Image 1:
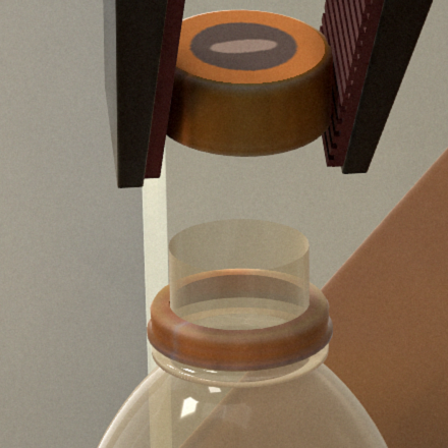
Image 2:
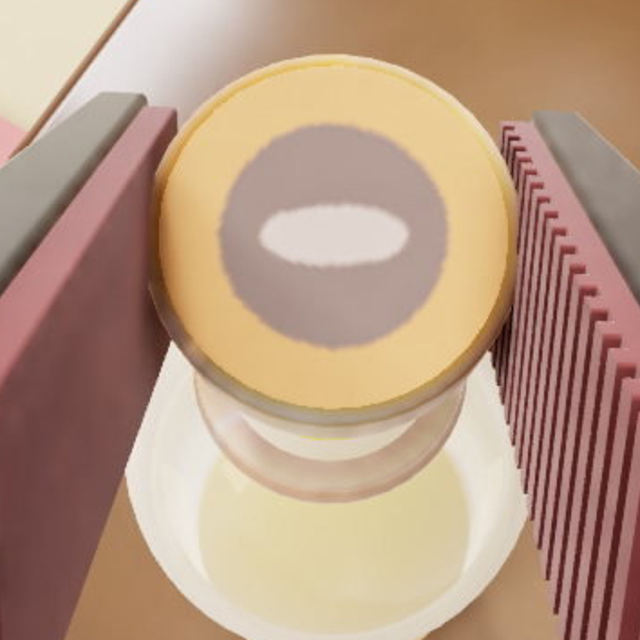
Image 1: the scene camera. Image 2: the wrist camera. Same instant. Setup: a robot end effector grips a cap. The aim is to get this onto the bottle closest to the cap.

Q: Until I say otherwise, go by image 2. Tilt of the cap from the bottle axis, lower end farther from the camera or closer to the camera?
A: farther
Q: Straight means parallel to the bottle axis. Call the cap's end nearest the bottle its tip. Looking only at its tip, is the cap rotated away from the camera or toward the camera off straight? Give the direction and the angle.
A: Away from the camera, 9°
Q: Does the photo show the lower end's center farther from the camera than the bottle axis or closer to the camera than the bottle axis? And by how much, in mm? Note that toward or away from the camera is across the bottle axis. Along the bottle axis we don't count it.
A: closer, 2 mm
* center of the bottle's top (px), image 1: (239, 301)
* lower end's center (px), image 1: (242, 113)
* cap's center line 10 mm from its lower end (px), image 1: (243, 64)
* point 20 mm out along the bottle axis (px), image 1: (238, 201)
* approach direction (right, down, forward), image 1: [0.00, 0.92, 0.39]
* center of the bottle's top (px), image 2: (330, 356)
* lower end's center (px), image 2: (334, 267)
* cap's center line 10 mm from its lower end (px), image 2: (334, 244)
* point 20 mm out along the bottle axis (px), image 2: (330, 306)
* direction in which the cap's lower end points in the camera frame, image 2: [-0.04, 0.09, 1.00]
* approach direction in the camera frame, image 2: [-0.04, 0.23, 0.97]
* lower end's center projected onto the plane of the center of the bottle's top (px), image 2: (334, 371)
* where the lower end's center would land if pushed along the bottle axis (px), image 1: (244, 305)
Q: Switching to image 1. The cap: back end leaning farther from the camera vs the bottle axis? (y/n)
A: no
